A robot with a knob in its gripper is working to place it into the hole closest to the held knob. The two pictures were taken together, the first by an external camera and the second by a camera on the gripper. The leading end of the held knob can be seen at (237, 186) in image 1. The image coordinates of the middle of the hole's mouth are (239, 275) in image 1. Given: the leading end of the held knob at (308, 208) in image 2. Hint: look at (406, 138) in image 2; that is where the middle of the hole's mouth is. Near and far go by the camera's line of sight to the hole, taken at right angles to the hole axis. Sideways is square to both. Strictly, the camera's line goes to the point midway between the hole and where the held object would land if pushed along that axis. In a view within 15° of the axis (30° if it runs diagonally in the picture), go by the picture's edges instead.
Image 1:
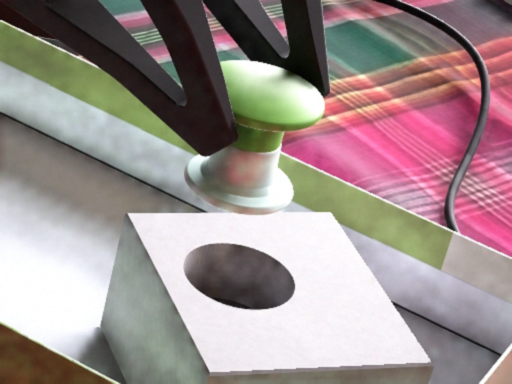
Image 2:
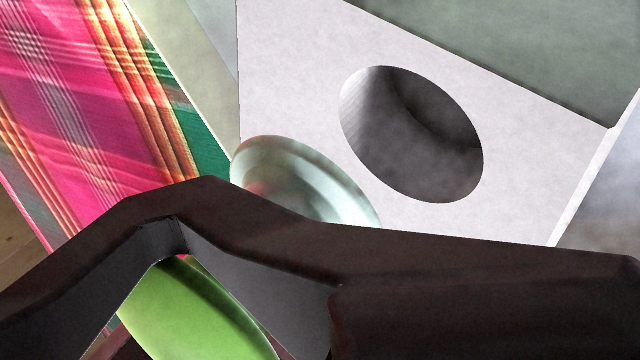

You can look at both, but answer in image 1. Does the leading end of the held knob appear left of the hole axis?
yes
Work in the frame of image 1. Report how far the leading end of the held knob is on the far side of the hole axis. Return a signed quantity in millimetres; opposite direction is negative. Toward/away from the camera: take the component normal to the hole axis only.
-5.2
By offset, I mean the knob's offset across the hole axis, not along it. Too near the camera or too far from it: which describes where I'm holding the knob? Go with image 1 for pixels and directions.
Too near the camera.
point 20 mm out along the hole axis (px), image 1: (254, 218)
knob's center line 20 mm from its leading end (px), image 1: (253, 124)
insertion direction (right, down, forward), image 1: [-0.22, 0.84, 0.50]
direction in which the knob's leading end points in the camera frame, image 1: [-0.21, 0.84, 0.50]
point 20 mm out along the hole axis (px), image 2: (350, 200)
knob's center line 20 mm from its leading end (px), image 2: (231, 291)
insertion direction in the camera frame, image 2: [0.58, -0.60, 0.55]
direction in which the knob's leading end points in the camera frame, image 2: [0.57, -0.60, 0.55]
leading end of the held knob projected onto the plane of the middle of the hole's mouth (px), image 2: (407, 104)
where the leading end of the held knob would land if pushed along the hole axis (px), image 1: (214, 279)
